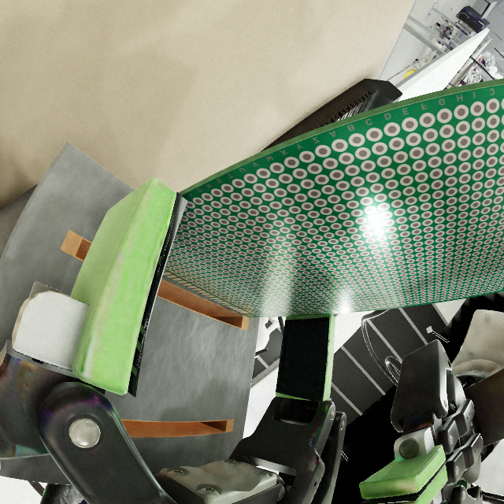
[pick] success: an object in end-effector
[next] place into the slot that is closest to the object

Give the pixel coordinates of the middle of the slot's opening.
(177, 295)

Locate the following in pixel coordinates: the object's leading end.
(190, 287)

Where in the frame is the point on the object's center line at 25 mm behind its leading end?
(237, 281)

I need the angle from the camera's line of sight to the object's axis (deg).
39

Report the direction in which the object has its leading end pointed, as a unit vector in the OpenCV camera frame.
[-0.79, 0.17, 0.59]

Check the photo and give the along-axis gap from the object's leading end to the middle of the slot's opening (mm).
1.6

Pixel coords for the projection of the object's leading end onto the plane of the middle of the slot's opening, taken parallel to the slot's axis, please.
(187, 287)

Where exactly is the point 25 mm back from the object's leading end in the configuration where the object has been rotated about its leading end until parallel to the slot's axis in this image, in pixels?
(238, 281)

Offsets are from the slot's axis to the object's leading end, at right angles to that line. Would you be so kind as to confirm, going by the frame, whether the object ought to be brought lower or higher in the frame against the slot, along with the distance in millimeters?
Lower, 2.9 mm

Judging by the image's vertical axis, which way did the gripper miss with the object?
Up

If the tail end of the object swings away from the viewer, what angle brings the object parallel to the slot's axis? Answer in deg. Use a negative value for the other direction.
2

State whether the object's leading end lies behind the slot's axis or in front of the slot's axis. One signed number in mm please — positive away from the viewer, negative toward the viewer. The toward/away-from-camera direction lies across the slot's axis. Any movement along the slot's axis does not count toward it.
5.9

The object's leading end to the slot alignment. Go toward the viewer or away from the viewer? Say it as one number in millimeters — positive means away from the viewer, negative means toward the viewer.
-5.9

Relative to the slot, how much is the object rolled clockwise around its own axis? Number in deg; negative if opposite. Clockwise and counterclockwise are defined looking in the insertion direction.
2

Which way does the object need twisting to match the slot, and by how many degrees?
Counterclockwise, 2°

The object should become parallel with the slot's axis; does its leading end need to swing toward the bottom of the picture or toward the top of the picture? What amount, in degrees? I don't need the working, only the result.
0°
